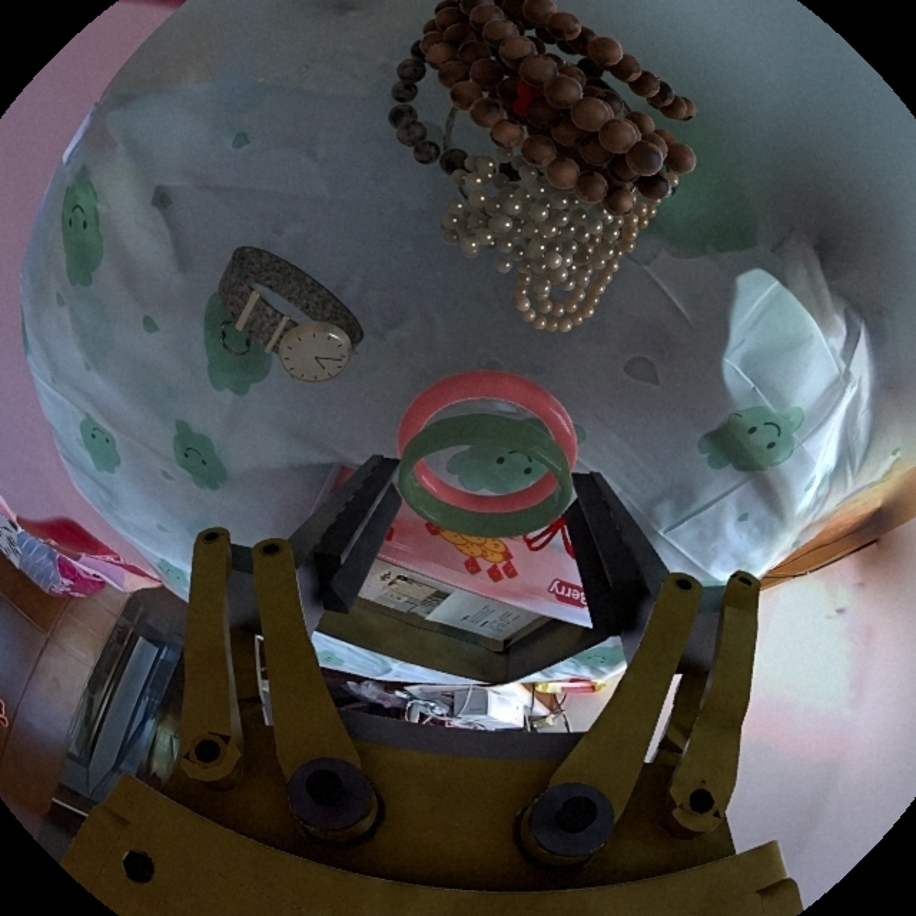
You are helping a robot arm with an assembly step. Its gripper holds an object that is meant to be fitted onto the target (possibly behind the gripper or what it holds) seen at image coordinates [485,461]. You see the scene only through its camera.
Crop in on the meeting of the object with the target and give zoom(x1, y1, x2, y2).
zoom(310, 250, 670, 610)
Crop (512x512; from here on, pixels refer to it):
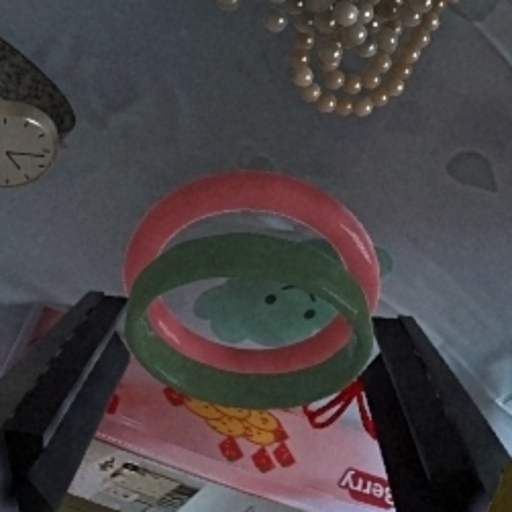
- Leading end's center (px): (250, 316)
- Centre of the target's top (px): (249, 301)
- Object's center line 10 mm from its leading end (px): (246, 344)
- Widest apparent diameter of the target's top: 251 px
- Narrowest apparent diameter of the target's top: 191 px
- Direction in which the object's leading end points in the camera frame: [0.13, -0.77, 0.63]
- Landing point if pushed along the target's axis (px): (253, 276)
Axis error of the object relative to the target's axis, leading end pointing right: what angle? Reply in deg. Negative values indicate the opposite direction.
1
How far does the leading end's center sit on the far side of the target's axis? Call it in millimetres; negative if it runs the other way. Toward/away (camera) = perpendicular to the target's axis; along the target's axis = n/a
-10.5
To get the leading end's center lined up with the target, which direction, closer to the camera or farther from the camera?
Farther
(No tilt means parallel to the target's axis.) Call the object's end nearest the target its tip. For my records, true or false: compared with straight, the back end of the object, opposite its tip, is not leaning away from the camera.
False
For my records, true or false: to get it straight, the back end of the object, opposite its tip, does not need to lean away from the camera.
True
